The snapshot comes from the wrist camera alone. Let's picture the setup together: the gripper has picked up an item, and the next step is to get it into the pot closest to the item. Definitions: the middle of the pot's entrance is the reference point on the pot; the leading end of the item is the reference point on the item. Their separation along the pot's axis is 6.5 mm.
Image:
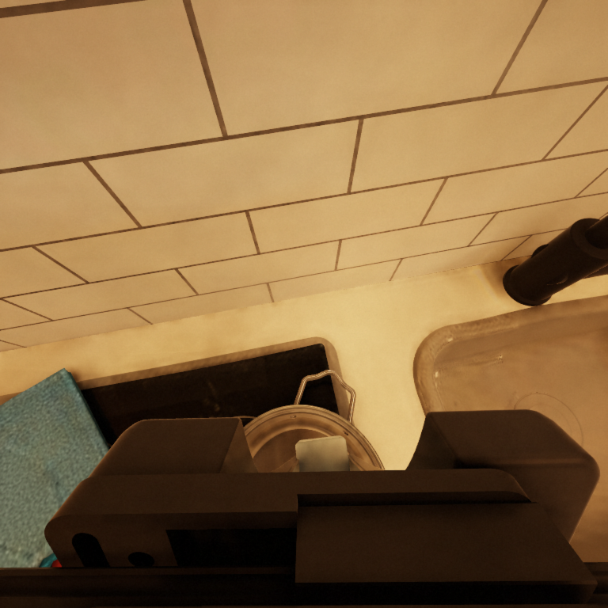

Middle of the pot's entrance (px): (299, 506)
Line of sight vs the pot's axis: 12 degrees
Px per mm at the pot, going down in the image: 2.3
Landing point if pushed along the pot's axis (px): (322, 460)
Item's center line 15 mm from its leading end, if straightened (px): (323, 465)
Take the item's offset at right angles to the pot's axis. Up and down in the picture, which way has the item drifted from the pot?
Up
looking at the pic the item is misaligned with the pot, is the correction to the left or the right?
to the left
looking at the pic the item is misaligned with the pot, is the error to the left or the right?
to the right
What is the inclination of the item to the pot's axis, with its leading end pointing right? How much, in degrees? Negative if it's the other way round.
+1
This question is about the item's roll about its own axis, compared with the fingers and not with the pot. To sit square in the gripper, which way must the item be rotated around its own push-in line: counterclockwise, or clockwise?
It must be rotated clockwise, by 5 degrees.
